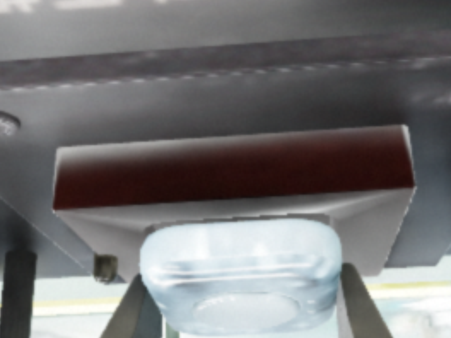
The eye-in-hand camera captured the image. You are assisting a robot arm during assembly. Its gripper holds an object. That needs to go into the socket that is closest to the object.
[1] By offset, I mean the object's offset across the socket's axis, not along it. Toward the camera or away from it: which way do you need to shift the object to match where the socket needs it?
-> Away
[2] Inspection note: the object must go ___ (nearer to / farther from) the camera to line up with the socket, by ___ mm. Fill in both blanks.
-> Farther from, 34 mm
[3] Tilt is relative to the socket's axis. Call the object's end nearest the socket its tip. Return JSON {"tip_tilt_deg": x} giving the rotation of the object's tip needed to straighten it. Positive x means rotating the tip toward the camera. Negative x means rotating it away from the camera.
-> {"tip_tilt_deg": 7}
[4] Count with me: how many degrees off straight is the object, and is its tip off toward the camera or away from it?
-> 7 degrees, away from the camera.
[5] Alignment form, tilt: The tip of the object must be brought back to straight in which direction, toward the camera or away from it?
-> The tip must be brought back 7° toward the camera.
